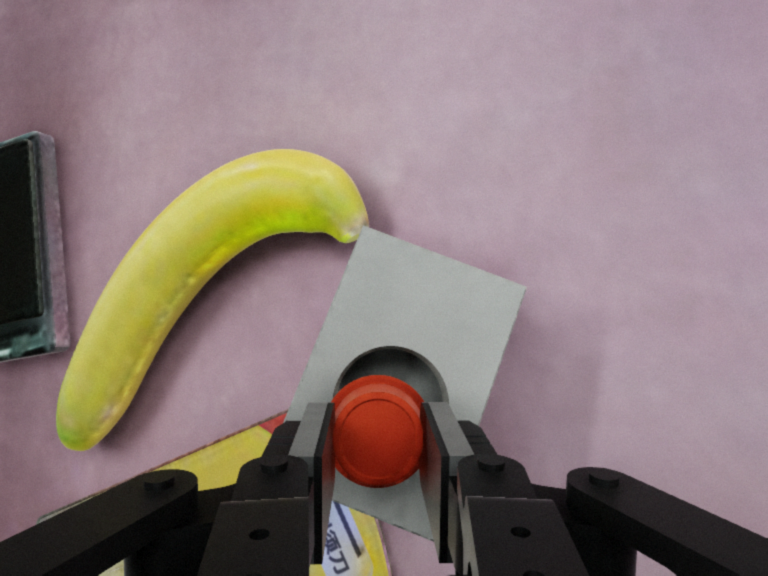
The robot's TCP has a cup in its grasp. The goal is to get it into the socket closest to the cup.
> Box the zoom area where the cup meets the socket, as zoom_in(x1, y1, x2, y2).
zoom_in(220, 270, 510, 560)
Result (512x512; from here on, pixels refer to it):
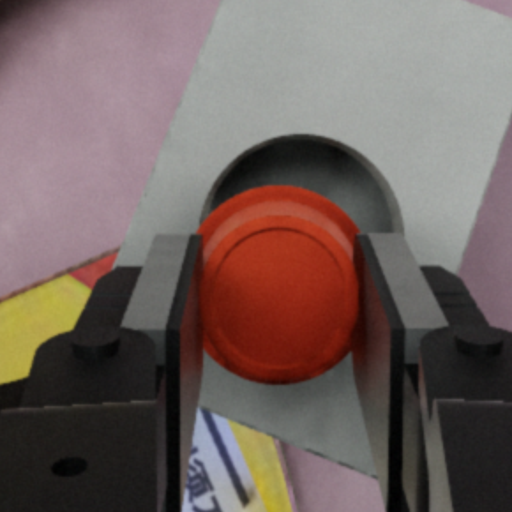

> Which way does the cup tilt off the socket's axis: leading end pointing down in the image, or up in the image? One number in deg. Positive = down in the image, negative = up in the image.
2

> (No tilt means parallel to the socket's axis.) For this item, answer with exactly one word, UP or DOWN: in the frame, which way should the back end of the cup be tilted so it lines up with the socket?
DOWN

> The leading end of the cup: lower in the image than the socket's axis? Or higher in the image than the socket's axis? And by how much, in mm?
lower, 7 mm

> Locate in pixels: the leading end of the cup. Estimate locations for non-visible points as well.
(278, 282)

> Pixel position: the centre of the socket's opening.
(301, 237)

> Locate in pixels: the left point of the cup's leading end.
(182, 282)

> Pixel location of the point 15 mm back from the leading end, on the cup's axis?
(278, 289)

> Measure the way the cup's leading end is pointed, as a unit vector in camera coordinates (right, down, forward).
[-0.02, 0.19, 0.98]

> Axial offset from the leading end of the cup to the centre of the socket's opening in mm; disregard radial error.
Unclear from nearly end-on: probably 0 to 12 mm. A side view would settle it.

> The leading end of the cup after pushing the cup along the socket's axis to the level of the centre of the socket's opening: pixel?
(278, 280)

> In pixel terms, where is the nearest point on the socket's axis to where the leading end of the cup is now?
(301, 238)
